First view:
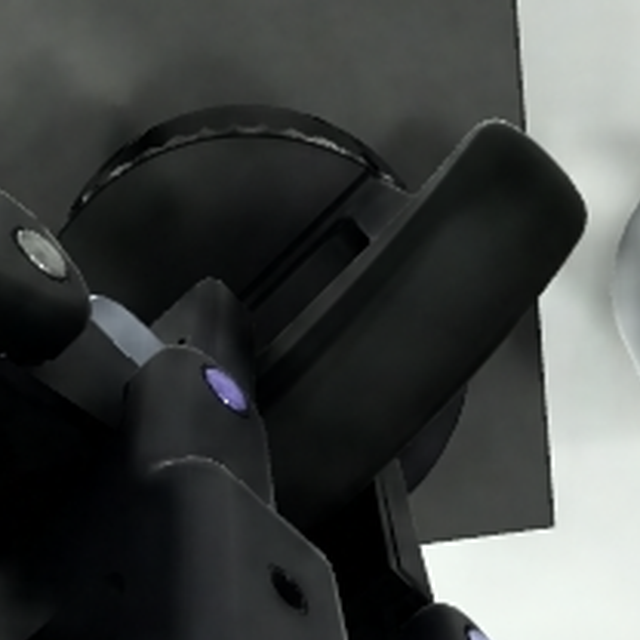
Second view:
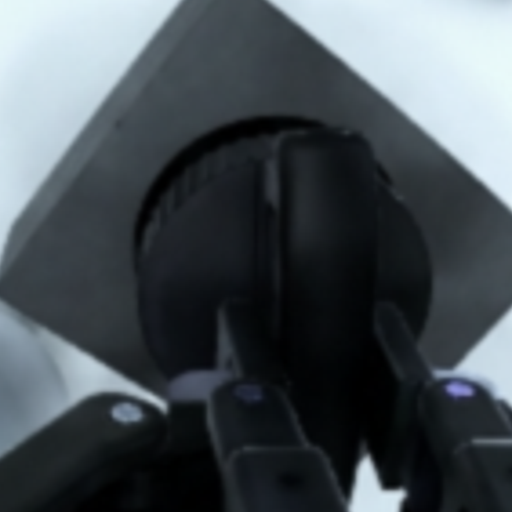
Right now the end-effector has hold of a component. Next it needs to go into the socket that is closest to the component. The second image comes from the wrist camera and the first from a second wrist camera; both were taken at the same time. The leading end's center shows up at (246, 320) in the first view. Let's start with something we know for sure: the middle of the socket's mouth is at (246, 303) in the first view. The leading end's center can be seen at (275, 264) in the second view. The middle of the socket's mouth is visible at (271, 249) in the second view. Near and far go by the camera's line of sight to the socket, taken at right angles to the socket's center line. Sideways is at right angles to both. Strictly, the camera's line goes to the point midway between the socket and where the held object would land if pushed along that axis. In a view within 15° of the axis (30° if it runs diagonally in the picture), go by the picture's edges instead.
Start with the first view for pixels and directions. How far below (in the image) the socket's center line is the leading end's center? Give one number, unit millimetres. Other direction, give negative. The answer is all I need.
0.8
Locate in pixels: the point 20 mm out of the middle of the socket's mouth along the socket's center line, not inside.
(248, 329)
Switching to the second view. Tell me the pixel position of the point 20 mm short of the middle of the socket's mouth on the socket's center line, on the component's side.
(283, 283)
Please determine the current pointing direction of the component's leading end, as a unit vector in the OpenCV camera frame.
[-0.01, -0.41, 0.91]
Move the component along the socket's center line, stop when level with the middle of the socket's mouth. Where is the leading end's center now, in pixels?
(269, 247)
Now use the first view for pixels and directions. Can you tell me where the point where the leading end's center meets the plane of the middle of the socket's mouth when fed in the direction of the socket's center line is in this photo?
(245, 308)
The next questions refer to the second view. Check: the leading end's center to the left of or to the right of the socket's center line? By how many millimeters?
0.2 mm left
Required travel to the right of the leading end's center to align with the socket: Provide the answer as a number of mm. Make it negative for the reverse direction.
0.2
